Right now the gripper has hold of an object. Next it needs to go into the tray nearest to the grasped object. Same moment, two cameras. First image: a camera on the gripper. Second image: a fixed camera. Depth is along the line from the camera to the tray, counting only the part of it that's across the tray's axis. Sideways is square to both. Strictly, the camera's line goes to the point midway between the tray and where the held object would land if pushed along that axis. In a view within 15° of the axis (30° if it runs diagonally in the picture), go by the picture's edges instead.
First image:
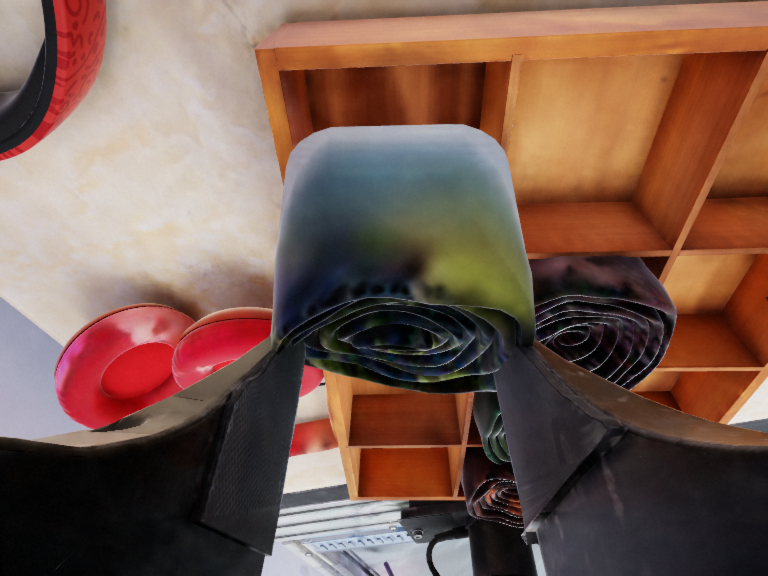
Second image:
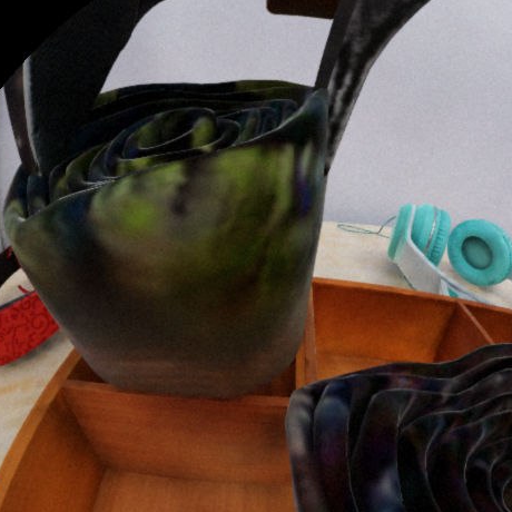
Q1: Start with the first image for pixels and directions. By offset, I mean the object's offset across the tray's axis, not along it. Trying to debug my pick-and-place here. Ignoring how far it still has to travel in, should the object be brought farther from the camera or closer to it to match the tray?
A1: Closer
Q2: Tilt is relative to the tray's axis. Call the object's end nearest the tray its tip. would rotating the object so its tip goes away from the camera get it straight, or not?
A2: yes
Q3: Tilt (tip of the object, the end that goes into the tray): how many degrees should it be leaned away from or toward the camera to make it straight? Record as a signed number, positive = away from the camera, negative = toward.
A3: 21°
